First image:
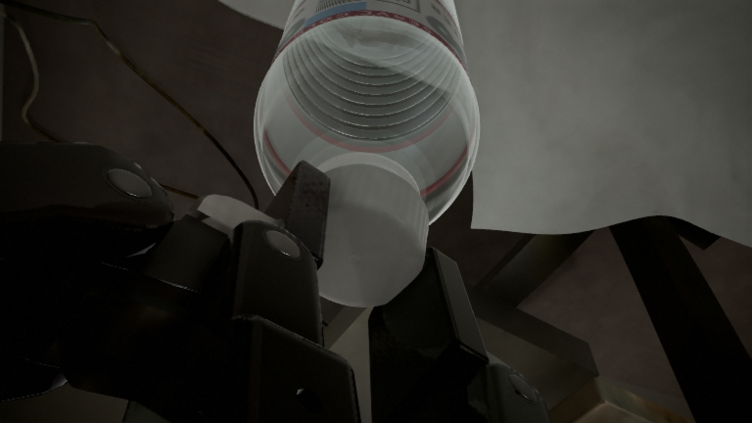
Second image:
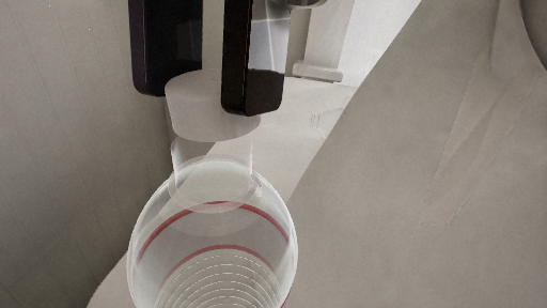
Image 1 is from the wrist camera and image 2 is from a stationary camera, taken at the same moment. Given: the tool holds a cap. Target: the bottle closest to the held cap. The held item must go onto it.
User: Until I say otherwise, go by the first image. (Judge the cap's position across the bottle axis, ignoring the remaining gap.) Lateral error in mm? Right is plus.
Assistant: 1 mm
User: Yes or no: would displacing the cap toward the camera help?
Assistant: No
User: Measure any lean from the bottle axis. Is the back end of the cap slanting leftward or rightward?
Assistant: It slants leftward.
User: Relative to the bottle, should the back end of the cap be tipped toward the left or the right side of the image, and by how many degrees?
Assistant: Toward the right side, 5.7 degrees
